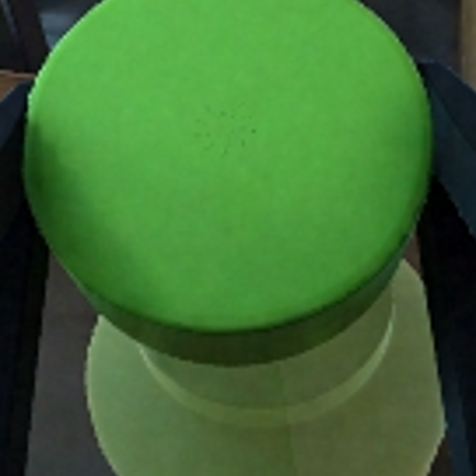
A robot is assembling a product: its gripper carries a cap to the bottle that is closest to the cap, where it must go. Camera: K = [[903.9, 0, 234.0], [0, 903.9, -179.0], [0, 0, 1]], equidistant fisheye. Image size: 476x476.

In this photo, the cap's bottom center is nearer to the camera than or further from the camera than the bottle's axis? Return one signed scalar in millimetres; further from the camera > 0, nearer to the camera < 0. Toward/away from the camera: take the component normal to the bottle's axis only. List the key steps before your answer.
Bottom at (233, 194), bottle at (260, 285)
Gap along the axis ≈ 24.1 mm
Pushed straight on, it lands at (243, 275)
Its miss has a component of 11.3 px further from the camera
Scale that way ≈ 5.54 px/mm
Offset = 11.3 / 5.54 = 2.0 mm
Final answer: 2.0
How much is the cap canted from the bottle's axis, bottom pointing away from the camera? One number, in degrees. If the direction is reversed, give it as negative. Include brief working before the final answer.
Bottom at (233, 194)
20 mm back along its center line: (226, 134)
If it were straight, that would be at (221, 105)
The difference has a component of 27.2 px nearer to the camera
At about 6.67 px/mm, that's 27.2 / 6.67 = 4.1 mm
Its upper end leans asin(4.1 / 20) = 12° that way, so its bottom points further from the camera
Final answer: 12
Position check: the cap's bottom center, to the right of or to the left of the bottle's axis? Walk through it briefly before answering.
Bottom at (233, 194), bottle at (260, 285)
Gap along the axis ≈ 24.1 mm
Pushed straight on, it lands at (243, 275)
Its miss has a component of 15.6 px to the left
Scale that way ≈ 6.51 px/mm
Offset = 15.6 / 6.51 = 2.4 mm
Final answer: Left
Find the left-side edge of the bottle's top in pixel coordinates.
(125, 297)
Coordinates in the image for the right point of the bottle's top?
(394, 266)
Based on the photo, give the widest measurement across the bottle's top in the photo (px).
270 px
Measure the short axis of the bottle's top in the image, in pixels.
229 px
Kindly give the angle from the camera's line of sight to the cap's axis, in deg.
21 degrees
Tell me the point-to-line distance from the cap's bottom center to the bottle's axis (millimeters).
3.2 mm
